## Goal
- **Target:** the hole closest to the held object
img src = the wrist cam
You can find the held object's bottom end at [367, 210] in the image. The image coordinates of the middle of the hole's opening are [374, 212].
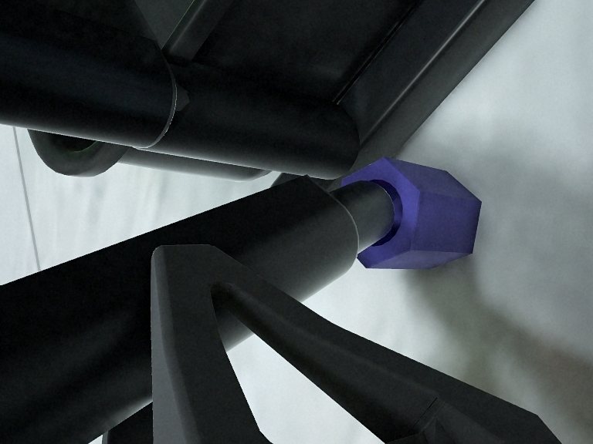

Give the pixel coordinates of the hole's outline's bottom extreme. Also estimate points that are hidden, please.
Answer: [370, 246]
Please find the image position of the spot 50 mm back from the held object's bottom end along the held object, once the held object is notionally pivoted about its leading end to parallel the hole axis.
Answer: [263, 197]
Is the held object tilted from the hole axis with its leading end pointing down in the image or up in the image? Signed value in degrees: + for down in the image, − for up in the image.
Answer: -17
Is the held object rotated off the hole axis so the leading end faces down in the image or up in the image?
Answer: Up
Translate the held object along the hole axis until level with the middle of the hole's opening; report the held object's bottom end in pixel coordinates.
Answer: [375, 211]
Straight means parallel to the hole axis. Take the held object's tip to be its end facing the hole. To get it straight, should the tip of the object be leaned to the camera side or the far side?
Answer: Lean it 12° to the camera side.
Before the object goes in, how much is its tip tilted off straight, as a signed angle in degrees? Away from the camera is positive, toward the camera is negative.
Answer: +12°
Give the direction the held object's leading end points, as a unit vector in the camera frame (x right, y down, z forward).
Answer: [0.53, -0.25, 0.81]
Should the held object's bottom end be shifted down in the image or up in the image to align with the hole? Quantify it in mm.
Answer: Down, 0.5 mm
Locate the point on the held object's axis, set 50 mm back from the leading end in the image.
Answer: [288, 251]
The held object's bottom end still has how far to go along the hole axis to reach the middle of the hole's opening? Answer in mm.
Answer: 5.0 mm
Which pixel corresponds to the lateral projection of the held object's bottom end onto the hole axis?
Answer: [365, 211]
